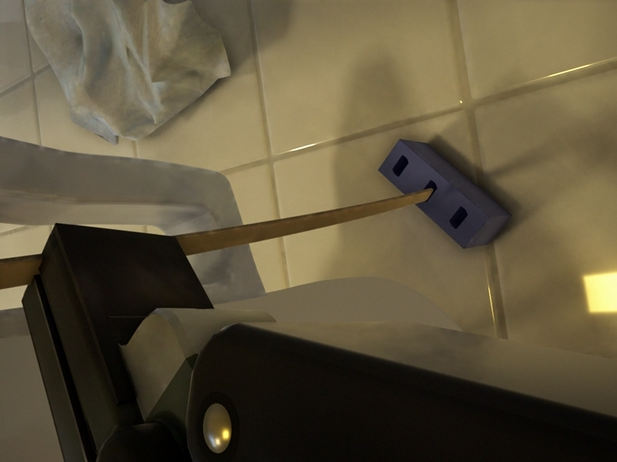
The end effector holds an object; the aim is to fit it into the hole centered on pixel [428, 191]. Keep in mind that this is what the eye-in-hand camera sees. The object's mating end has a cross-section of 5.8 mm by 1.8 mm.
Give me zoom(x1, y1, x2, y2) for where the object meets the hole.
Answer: zoom(380, 160, 480, 260)
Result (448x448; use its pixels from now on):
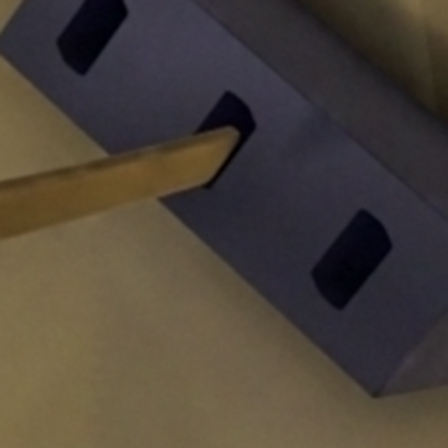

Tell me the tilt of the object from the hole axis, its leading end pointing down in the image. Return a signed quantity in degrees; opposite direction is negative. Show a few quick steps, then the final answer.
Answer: Leading end at (219, 154)
30 mm back along its center line: (73, 180)
If it were straight, that would be at (41, 155)
The difference has a component of 25.6 px down in the image
At about 13.38 px/mm, that's 25.6 / 13.38 = 1.9 mm
Its rear end leans asin(1.9 / 30) = 4° that way, so its leading end points up in the image
So: -4

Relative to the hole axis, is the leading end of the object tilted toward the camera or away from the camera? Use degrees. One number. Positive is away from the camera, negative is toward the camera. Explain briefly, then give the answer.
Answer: Leading end at (219, 154)
30 mm back along its center line: (73, 180)
If it were straight, that would be at (41, 155)
The difference has a component of 30.8 px toward the camera
At about 11.77 px/mm, that's 30.8 / 11.77 = 2.6 mm
Its rear end leans asin(2.6 / 30) = 5° that way, so its leading end points away from the camera
So: +5

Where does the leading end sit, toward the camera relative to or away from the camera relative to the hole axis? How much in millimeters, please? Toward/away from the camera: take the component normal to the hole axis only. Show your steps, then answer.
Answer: Leading end at (219, 154), hole at (217, 140)
Gap along the axis ≈ 12.2 mm
Pushed straight in, it lands at (282, 154)
Its miss has a component of 64.8 px toward the camera
Scale that way ≈ 10.47 px/mm
Offset = 64.8 / 10.47 = 6.2 mm
So: 6.2 mm toward

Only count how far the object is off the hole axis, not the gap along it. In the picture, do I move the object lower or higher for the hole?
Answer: Move it higher in the picture.

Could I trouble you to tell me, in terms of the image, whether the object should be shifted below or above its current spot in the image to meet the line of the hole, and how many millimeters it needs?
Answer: Above, 1.2 mm

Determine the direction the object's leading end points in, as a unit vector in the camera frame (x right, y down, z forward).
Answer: [0.53, -0.12, 0.84]

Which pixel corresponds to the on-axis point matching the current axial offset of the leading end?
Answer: (153, 139)
